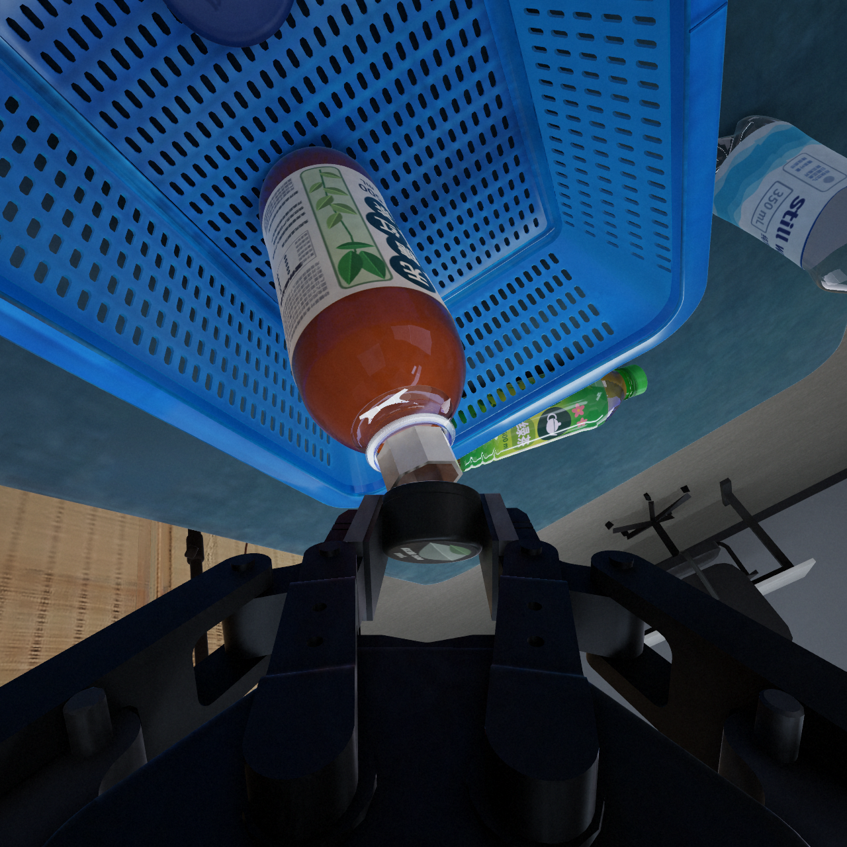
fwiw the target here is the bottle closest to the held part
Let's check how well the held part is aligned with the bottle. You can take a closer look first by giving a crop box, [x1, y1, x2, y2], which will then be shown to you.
[340, 430, 490, 580]
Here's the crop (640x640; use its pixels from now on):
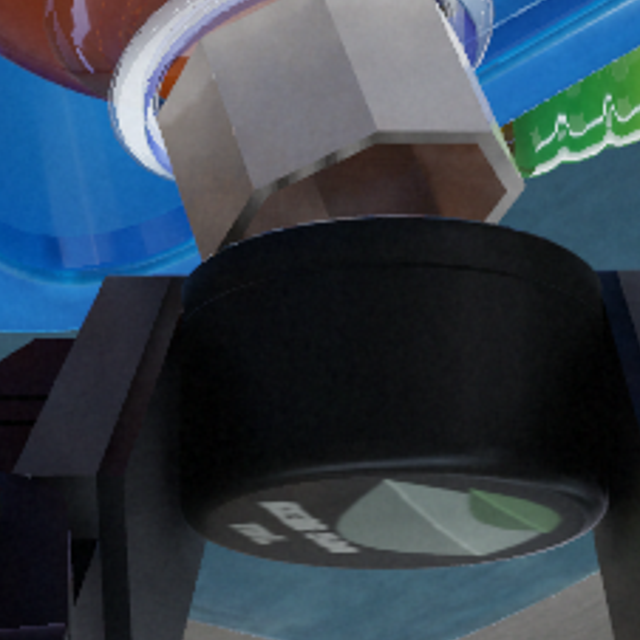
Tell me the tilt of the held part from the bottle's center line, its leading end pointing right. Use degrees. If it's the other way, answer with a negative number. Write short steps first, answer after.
Leading end at [390, 292]
10 mm back along its center line: [393, 425]
If it were straight, that would be at [437, 411]
The difference has a component of 46.3 px left
At about 14.19 px/mm, that's 46.3 / 14.19 = 3.3 mm
Its tail end leans asin(3.3 / 10) = 19° that way, so its leading end points right
=> 19
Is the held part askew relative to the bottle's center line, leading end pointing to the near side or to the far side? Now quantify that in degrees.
6° to the near side
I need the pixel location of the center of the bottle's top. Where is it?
[368, 227]
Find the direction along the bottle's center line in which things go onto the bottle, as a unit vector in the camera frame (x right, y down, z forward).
[-0.31, -0.74, 0.59]
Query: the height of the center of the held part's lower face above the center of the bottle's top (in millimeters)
5.7
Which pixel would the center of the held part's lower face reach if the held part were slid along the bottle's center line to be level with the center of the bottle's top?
[366, 228]
